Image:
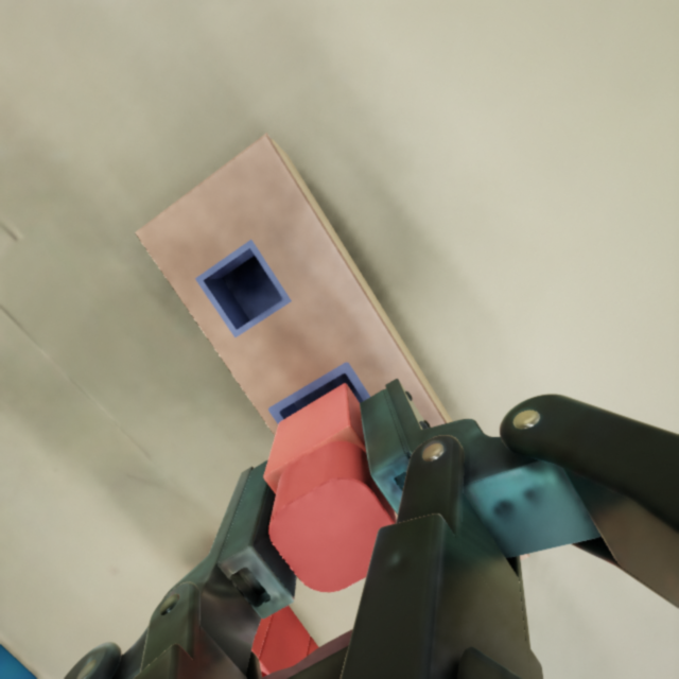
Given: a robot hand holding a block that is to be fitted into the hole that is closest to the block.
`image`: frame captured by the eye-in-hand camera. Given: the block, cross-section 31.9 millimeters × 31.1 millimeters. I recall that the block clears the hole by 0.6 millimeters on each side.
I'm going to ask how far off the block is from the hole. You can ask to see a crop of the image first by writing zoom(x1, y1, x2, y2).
zoom(240, 410, 480, 650)
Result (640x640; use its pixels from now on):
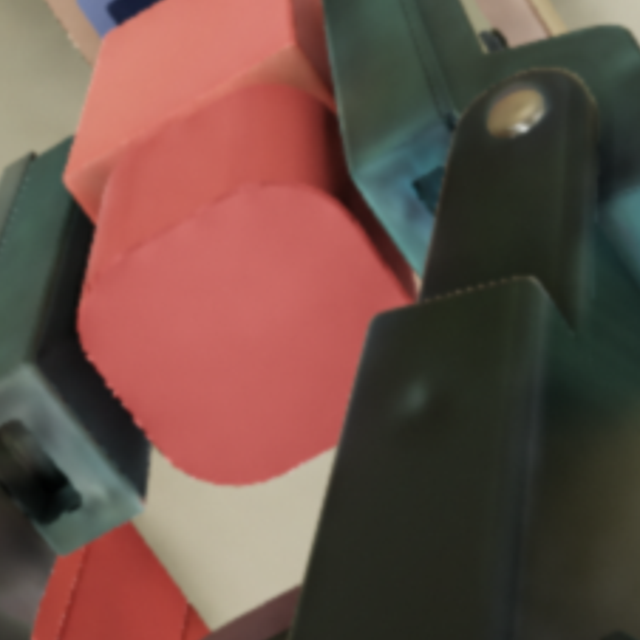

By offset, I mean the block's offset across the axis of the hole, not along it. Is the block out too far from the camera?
Yes

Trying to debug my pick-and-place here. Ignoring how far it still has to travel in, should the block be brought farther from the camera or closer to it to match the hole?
Closer

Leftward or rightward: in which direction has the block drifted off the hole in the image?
Rightward

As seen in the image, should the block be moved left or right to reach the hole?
Left

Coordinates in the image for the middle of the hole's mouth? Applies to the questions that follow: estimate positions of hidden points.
(249, 43)

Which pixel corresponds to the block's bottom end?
(250, 67)

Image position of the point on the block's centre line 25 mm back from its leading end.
(251, 156)

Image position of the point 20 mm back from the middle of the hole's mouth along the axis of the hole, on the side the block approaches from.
(232, 104)

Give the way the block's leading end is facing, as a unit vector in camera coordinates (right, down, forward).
[-0.02, -0.22, 0.98]

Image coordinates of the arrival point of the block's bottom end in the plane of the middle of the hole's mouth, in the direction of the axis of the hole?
(253, 53)

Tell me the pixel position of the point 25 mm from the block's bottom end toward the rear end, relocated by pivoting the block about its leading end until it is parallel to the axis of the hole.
(227, 153)
